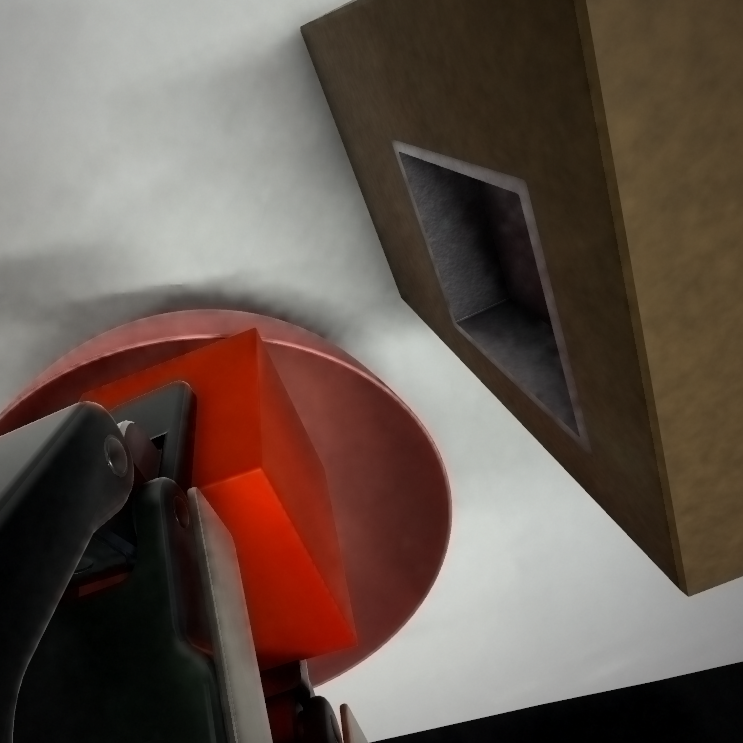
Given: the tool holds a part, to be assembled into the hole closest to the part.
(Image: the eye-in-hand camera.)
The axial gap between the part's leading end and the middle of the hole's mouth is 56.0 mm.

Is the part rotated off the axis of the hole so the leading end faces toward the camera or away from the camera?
toward

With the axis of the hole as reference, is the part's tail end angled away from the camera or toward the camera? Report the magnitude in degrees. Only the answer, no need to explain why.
away, 4°

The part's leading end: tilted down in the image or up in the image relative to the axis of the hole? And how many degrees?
down, 4°

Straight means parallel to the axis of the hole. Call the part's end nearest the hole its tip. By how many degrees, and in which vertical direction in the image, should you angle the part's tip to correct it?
4° up

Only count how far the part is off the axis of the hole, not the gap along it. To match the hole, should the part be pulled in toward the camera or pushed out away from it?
Pulled in

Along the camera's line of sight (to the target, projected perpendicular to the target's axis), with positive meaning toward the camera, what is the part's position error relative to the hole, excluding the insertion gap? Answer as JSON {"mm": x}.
{"mm": -7}

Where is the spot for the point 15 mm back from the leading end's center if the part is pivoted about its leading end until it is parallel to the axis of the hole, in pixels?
(245, 493)

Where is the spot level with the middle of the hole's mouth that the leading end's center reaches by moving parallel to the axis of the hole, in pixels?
(522, 373)

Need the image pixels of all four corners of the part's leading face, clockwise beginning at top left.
(255, 326), (325, 469), (359, 646), (261, 468)

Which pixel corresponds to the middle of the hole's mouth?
(478, 277)

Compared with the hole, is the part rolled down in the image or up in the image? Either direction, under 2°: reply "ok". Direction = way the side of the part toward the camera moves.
ok

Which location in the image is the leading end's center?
(301, 468)

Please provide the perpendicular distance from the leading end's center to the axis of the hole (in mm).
25 mm
